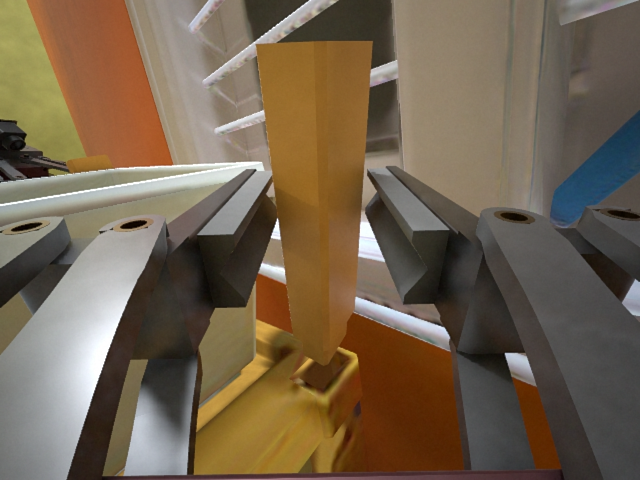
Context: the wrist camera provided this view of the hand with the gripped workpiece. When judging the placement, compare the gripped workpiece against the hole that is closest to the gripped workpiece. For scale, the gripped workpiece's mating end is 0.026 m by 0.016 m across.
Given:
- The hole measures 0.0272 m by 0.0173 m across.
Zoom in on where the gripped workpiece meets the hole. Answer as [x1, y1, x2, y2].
[180, 140, 490, 450]
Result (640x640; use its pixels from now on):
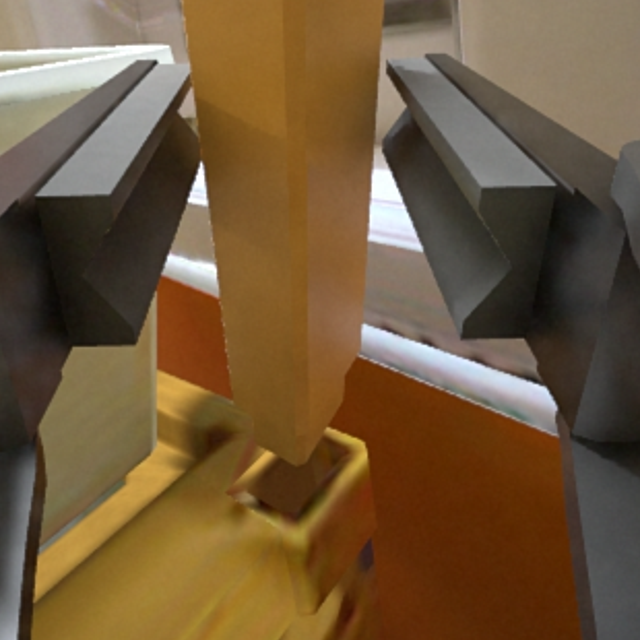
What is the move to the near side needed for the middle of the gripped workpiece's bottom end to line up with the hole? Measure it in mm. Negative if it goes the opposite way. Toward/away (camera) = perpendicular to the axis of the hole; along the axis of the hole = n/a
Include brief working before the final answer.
Leading end at x=299, y=417, hole at x=296, y=468
Gap along the axis ≈ 12.2 mm
Pushed straight in, it lands at x=306, y=453
Its miss has a component of 13.8 px to the far side
Scale that way ≈ 2.55 px/mm
Offset = 13.8 / 2.55 = 5.4 mm
So: 5.4
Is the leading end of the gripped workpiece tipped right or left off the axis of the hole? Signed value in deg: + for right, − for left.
-5
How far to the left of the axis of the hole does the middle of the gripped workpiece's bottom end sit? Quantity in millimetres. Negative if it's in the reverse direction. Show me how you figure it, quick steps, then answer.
Leading end at x=299, y=417, hole at x=296, y=468
Gap along the axis ≈ 12.2 mm
Pushed straight in, it lands at x=306, y=453
Its miss has a component of 11.8 px right
Scale that way ≈ 3.57 px/mm
Offset = 11.8 / 3.57 = 3.3 mm
So: -3.3
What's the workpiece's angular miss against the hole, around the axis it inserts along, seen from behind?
7 degrees counterclockwise
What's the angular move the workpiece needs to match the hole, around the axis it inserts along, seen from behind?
7 degrees clockwise
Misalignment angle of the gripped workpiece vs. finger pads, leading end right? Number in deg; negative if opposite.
0
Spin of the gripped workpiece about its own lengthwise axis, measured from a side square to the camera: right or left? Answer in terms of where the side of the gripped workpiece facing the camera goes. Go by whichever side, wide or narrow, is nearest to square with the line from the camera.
Left
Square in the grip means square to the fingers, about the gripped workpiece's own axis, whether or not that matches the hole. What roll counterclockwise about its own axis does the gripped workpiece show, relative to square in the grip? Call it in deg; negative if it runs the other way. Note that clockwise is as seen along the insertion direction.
-31
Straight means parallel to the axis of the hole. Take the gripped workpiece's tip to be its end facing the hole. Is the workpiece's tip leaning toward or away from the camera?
It's leaning away from the camera.
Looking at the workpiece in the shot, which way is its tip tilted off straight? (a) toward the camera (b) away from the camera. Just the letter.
b
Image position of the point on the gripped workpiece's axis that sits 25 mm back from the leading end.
x=298, y=357
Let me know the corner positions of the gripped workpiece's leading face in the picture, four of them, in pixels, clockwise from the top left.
x=298, y=373, x=346, y=395, x=302, y=469, x=250, y=441
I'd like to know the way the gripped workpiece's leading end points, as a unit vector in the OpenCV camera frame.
[0.03, 0.82, 0.57]
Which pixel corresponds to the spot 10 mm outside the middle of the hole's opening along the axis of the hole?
x=291, y=439
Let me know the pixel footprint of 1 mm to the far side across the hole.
2.6
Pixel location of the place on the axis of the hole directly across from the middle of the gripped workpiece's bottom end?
x=290, y=432
